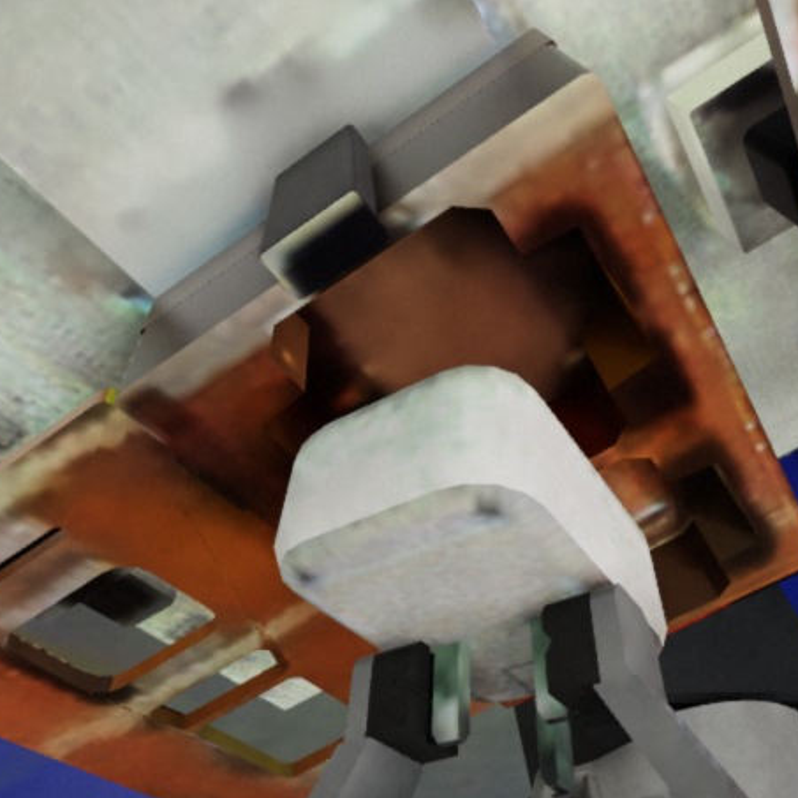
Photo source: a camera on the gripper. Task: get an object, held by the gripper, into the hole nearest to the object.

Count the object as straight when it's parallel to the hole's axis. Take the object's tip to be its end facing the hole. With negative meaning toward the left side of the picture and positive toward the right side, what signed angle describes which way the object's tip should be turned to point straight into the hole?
-10°
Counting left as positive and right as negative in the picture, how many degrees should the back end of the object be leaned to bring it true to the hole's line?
-10°
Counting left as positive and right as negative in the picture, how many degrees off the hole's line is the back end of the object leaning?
10°
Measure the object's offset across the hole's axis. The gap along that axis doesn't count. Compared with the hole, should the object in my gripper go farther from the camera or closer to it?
It should go closer to the camera.
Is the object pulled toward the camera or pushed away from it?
pushed
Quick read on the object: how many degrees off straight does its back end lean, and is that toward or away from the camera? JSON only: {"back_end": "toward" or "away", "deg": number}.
{"back_end": "away", "deg": 6}
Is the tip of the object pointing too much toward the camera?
Yes
